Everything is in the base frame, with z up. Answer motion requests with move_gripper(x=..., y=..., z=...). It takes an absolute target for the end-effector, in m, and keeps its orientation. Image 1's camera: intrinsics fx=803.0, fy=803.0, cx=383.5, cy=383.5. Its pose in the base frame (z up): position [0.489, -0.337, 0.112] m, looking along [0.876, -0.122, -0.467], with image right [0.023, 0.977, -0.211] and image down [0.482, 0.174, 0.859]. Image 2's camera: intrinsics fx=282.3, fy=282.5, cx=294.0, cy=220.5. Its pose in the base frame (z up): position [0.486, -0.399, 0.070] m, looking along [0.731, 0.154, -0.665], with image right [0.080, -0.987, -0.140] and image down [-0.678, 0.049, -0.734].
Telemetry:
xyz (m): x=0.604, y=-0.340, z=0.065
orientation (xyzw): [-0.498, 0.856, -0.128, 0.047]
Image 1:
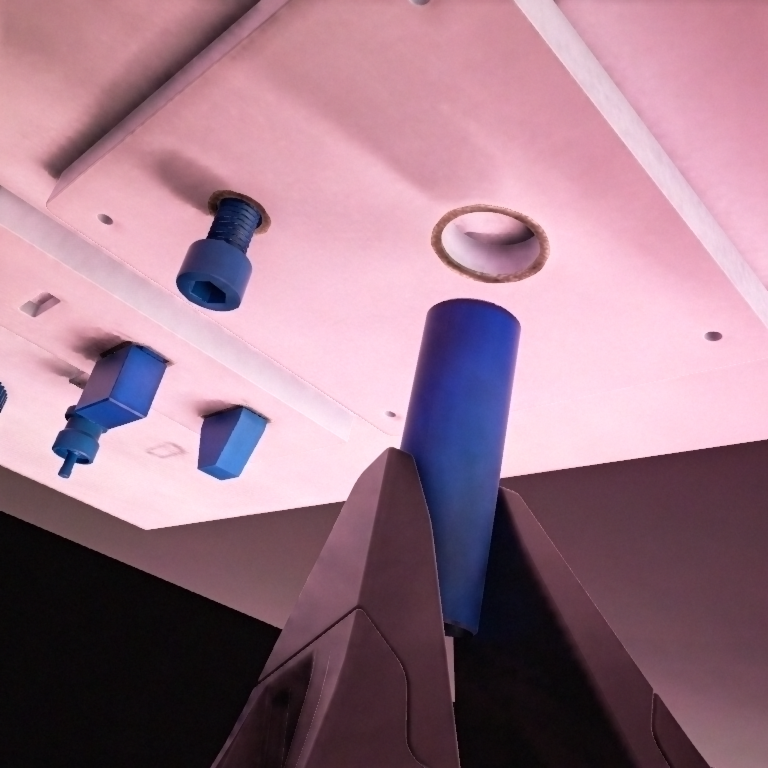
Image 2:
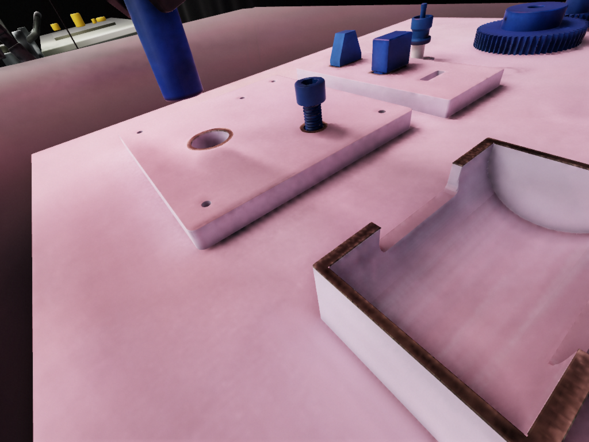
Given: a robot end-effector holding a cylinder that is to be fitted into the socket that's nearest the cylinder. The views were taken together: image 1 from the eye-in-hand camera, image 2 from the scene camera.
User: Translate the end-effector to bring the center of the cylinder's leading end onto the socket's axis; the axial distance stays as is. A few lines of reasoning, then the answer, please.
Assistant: Now at x=0.604, y=-0.340, z=0.065
Move by x=0.008, y=0.000, z=0.000
x: 0.604 + 0.008 = 0.612
y: -0.340 + 0.000 = -0.340
z: 0.065 + 0.000 = 0.065
Answer: move_gripper(x=0.612, y=-0.340, z=0.065)
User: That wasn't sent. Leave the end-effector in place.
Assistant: move_gripper(x=0.604, y=-0.340, z=0.065)
